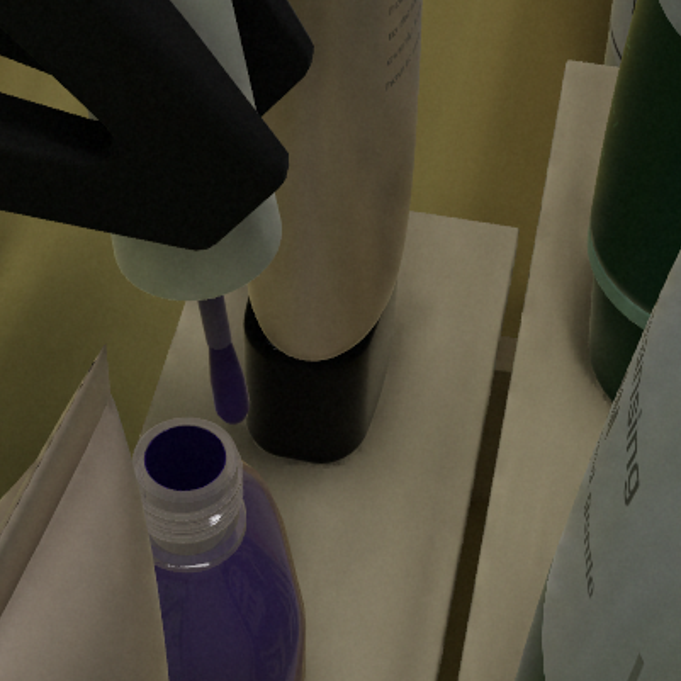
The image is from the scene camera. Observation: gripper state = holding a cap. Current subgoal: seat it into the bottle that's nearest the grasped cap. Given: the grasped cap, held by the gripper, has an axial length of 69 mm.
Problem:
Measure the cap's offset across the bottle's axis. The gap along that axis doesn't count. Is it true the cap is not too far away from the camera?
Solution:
No
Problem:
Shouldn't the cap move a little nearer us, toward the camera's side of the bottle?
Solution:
Yes
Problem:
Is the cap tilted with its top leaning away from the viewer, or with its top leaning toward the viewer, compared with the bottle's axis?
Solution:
Away
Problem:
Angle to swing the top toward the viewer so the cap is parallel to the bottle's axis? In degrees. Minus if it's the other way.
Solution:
2
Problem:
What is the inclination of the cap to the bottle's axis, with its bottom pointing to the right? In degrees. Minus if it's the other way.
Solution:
7
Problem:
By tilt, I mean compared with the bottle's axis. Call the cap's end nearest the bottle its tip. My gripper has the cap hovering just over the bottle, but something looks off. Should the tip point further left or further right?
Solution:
Further left.
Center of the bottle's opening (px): [185, 457]
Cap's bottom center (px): [234, 414]
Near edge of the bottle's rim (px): [186, 489]
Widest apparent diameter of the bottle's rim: 80 px
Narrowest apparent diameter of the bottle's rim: 64 px
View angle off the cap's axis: 41°
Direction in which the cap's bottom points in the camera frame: [0.09, 0.73, 0.67]
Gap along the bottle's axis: 6.0 mm
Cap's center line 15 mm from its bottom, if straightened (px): [232, 326]
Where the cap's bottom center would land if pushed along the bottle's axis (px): [235, 446]
